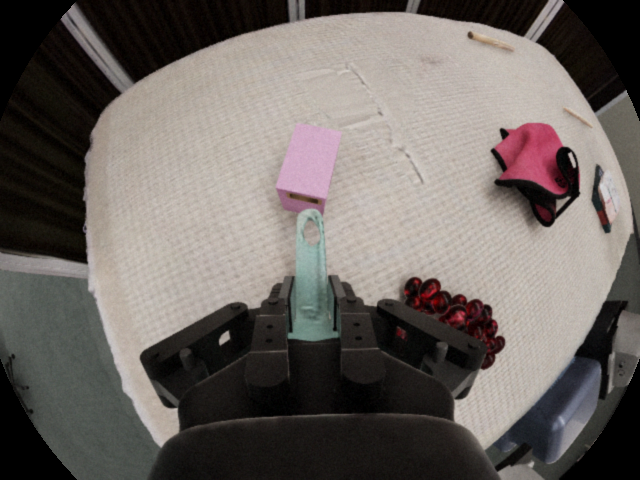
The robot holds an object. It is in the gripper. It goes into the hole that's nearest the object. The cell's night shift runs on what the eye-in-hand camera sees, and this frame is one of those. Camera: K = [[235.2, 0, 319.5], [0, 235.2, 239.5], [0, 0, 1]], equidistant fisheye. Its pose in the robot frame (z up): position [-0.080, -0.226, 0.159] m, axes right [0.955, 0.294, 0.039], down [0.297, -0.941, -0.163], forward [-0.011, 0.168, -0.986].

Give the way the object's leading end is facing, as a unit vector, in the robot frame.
[-0.32, 0.95, 0.02]
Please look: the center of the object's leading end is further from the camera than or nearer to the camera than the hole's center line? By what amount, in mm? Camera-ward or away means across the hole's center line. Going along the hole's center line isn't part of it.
Can't tell exactly from this view: somewhere between 10.0 mm nearer and 0.0 mm. I'd look again from closer, or from another side.
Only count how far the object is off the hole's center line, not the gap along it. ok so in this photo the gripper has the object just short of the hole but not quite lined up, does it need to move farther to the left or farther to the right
farther to the left
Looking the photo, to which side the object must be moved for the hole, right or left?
Left
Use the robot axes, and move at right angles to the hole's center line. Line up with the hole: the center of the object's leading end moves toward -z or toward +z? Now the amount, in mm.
Hard to tell from this view: somewhere between 10.0 mm -z and 0.0 mm. A closer look or another angle would help.
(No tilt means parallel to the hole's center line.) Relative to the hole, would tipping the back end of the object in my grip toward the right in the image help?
No
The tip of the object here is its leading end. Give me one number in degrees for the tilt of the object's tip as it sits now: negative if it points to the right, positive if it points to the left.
+15°
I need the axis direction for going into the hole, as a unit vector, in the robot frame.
[-0.08, 1.00, 0.00]
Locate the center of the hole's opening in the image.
(304, 198)
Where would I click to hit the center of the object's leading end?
(310, 209)
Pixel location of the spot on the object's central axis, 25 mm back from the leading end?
(310, 244)
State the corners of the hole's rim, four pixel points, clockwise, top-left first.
(289, 193), (318, 199), (317, 204), (290, 197)
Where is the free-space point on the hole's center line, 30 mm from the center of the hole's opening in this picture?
(294, 237)
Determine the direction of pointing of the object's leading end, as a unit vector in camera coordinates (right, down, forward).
[-0.03, -0.99, 0.15]
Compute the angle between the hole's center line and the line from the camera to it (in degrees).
71
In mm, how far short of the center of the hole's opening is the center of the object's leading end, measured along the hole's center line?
8.3 mm
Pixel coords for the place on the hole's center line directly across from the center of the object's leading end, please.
(301, 209)
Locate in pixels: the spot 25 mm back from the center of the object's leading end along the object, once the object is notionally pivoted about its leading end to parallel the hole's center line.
(301, 243)
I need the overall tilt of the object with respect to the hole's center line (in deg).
15
